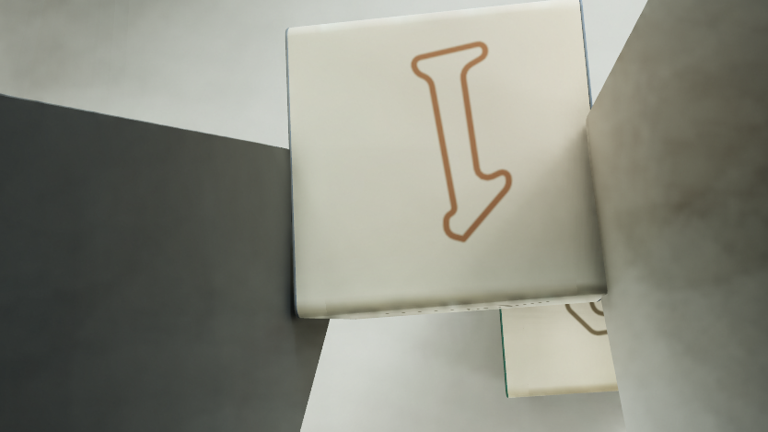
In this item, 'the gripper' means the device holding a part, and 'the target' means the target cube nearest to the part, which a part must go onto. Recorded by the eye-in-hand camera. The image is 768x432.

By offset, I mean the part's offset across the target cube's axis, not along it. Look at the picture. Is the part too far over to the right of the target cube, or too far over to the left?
left
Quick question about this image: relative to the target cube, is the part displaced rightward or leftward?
It's displaced leftward.
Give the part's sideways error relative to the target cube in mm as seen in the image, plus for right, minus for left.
-18 mm
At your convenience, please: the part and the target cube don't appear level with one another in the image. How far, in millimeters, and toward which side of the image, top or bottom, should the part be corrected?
Toward the bottom, 10 mm
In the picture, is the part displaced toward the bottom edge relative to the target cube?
No
